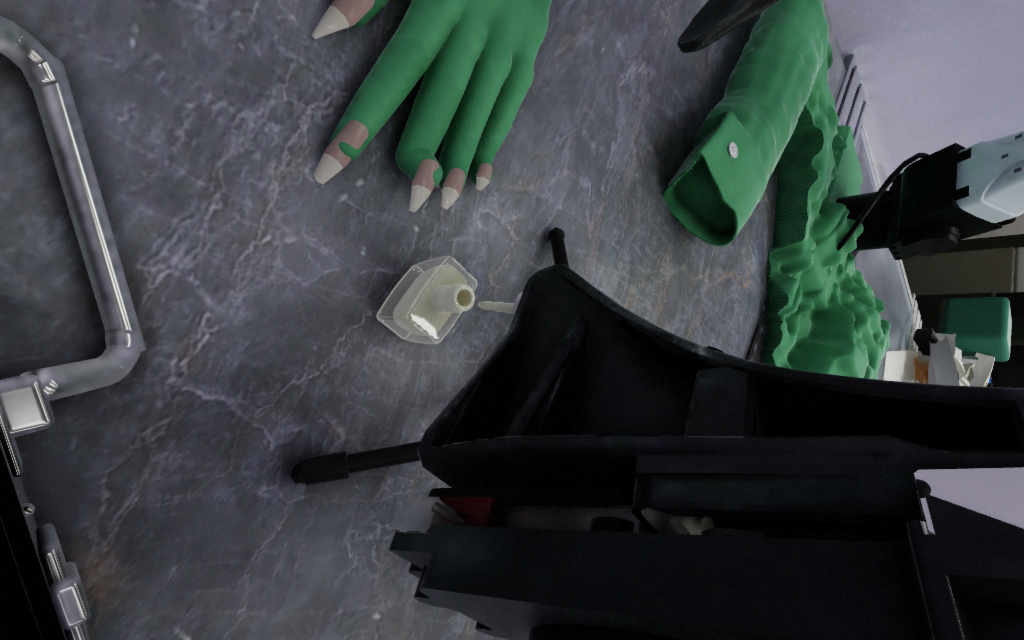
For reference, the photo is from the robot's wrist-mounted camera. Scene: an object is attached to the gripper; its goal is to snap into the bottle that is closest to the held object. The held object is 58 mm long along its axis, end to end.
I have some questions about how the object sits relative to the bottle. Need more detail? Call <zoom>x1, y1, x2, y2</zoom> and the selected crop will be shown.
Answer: <zoom>420, 240, 520, 340</zoom>
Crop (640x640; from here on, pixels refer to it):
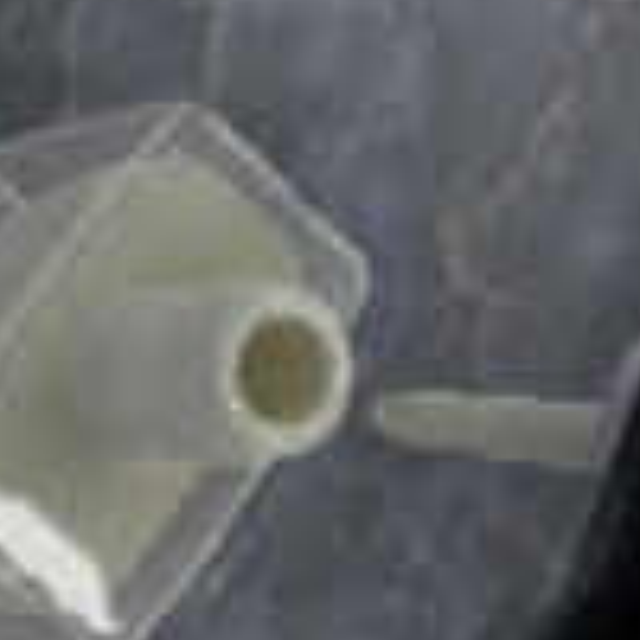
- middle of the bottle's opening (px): (284, 370)
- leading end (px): (388, 413)
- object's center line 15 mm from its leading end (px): (550, 433)
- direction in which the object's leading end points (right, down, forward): [-0.67, -0.10, 0.73]
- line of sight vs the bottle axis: 37°
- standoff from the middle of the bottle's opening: 7.4 mm
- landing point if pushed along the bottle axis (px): (314, 417)
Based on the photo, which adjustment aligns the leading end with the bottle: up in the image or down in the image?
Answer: up
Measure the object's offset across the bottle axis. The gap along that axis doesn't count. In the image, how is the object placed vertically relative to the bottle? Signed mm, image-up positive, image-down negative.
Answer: -3.0 mm
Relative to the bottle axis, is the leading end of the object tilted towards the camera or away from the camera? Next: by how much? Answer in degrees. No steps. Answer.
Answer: 0°
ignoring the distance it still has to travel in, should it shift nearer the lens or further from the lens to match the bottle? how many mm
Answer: nearer the lens, 2.1 mm
